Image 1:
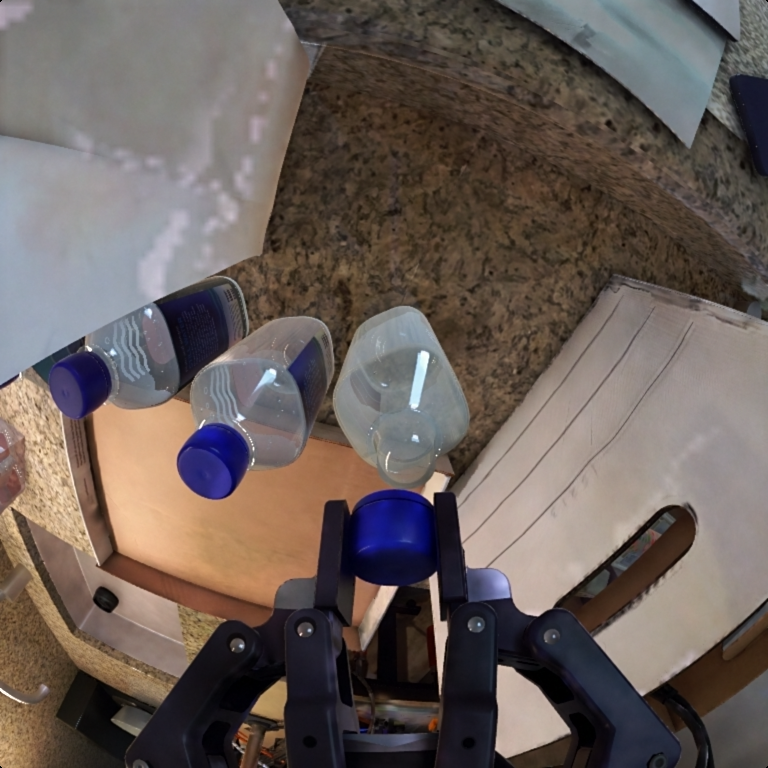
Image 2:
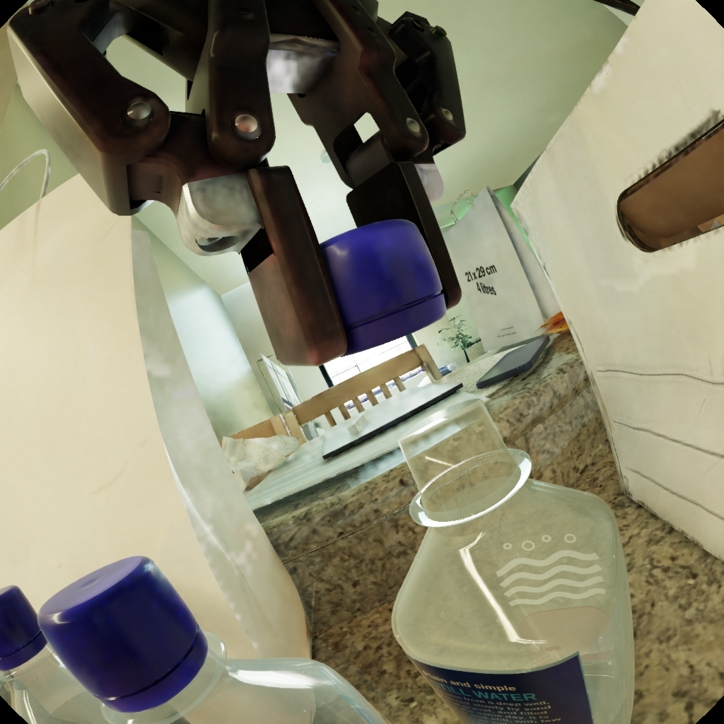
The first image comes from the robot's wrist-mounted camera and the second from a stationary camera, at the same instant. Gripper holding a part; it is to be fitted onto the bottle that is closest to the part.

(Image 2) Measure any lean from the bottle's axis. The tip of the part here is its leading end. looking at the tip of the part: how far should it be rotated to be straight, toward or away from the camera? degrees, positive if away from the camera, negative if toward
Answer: -11°
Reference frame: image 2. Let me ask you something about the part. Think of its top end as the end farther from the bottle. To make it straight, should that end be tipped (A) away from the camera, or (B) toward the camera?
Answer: A
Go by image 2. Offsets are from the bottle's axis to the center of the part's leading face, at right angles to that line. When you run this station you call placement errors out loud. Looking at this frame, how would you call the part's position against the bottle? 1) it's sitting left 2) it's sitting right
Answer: 1
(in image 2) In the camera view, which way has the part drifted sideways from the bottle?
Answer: To the left
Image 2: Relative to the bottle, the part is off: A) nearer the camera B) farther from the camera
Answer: A
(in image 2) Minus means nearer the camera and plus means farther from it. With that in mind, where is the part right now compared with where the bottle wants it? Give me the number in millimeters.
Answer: -6.4 mm
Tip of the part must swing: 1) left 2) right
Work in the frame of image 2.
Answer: 2
